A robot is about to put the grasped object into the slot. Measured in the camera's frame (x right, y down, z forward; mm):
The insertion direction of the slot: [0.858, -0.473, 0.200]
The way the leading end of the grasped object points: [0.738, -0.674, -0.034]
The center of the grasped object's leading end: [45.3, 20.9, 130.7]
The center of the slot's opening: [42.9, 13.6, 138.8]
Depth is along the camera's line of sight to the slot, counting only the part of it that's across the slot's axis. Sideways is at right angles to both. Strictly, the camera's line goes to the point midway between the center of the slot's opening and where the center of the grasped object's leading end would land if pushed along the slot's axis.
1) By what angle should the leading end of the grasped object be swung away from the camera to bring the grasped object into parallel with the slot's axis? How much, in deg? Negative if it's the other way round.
17

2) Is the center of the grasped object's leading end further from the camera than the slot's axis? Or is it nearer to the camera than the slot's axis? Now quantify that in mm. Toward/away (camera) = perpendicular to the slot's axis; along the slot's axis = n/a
Nearer, 5.2 mm

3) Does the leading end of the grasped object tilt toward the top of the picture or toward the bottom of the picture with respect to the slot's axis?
Up

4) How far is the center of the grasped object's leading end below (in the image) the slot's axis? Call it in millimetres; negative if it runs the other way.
9.4
